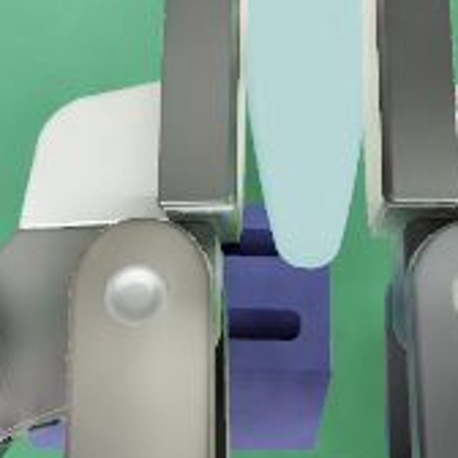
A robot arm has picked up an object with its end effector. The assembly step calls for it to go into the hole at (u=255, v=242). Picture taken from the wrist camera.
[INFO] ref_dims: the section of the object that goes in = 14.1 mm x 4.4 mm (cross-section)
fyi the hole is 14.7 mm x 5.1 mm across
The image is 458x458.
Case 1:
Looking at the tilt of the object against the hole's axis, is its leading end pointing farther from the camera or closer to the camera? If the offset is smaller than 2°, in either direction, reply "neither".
closer
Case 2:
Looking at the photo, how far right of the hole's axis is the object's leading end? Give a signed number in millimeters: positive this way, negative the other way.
8.6
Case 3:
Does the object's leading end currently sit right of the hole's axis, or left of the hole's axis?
right
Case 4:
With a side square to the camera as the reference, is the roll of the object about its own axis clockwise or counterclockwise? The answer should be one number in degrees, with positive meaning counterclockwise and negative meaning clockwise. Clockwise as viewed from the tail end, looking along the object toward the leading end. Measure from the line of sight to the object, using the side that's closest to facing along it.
-2.3
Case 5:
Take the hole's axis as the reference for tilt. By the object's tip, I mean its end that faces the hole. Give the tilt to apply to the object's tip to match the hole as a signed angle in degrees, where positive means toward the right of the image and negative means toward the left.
-5.9°
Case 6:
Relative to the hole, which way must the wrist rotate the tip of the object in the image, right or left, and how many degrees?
Left, 5.9 degrees
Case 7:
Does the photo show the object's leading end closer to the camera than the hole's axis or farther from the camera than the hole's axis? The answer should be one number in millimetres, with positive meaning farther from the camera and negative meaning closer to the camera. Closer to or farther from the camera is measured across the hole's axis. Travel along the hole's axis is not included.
-5.3
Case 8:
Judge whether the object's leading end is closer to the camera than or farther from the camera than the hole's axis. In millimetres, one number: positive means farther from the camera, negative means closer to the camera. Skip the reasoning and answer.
-5.3
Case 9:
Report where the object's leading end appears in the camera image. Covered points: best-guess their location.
(308, 263)
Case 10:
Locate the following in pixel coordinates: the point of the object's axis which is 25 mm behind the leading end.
(308, 155)
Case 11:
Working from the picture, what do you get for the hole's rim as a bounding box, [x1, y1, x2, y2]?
[208, 227, 301, 257]
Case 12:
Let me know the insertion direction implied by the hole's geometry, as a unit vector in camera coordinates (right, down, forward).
[-0.15, 0.68, 0.72]
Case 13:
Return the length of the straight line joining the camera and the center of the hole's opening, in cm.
17.4 cm
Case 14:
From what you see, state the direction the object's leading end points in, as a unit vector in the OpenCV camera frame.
[-0.05, 0.74, 0.67]
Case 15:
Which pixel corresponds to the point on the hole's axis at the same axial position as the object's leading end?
(257, 226)
